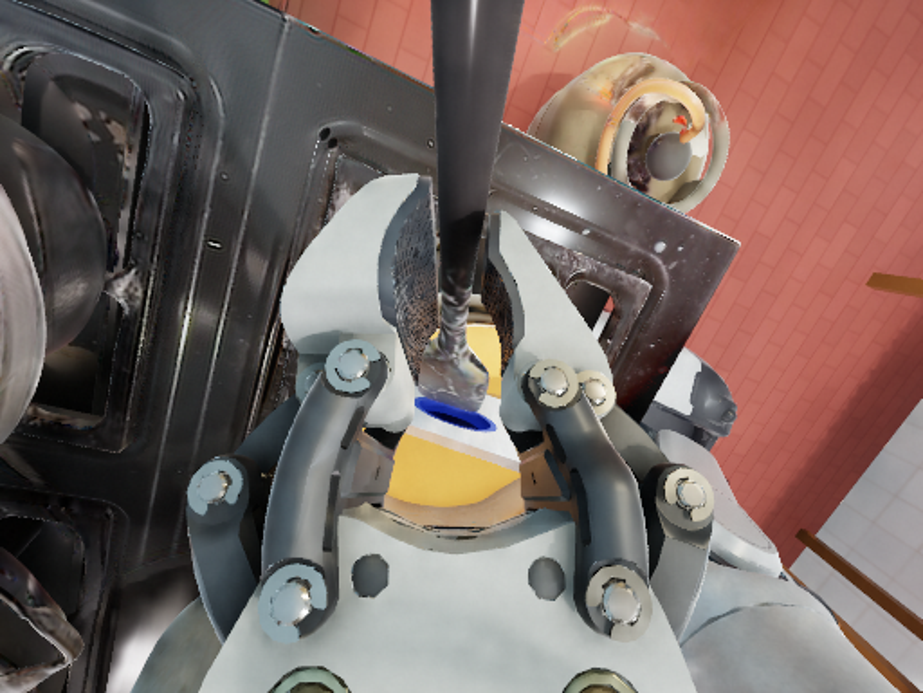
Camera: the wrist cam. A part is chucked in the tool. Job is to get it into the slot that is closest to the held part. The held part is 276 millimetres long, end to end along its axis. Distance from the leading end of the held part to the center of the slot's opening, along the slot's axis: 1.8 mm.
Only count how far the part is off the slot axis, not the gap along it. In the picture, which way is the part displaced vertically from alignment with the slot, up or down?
Up

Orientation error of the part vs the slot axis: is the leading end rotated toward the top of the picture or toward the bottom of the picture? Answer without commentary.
Down

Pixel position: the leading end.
(447, 405)

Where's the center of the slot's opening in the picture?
(454, 414)

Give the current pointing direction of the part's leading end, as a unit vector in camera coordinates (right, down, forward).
[-0.06, 0.50, 0.86]

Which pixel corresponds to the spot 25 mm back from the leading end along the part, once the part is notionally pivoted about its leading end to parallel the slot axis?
(450, 395)

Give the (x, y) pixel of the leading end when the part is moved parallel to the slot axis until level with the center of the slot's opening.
(447, 405)
